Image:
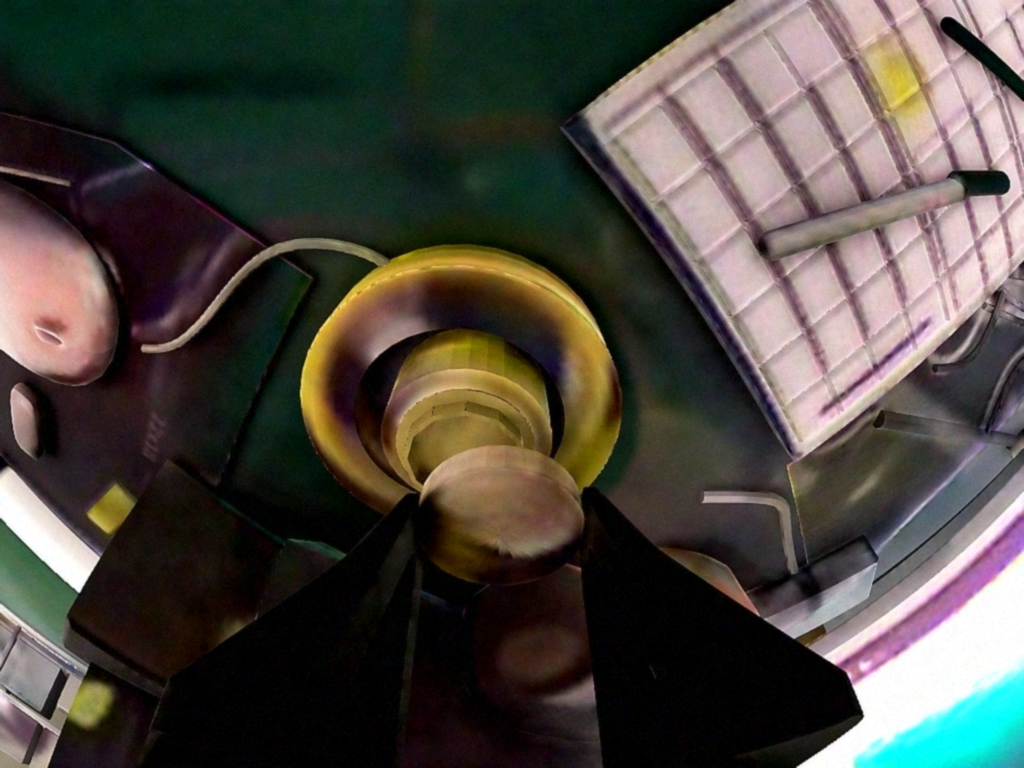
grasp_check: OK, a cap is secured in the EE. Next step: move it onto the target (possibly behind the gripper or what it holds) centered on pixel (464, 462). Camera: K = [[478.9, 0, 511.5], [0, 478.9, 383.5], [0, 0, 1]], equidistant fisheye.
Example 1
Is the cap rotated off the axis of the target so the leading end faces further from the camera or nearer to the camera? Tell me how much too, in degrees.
2.9 deg further
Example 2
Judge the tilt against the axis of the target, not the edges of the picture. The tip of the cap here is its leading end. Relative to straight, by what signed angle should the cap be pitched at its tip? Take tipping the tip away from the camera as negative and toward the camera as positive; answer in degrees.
+2.9°
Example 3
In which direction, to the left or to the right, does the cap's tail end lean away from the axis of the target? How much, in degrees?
0.2 deg left
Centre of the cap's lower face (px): [500, 510]
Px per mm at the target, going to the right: 3.6
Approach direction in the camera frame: [-0.02, -0.52, 0.85]
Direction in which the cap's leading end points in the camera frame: [-0.02, -0.47, 0.88]
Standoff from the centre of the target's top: 17.5 mm
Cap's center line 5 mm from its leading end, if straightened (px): [500, 524]
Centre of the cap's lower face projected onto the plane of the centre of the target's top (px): [500, 464]
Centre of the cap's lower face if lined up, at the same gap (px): [460, 508]
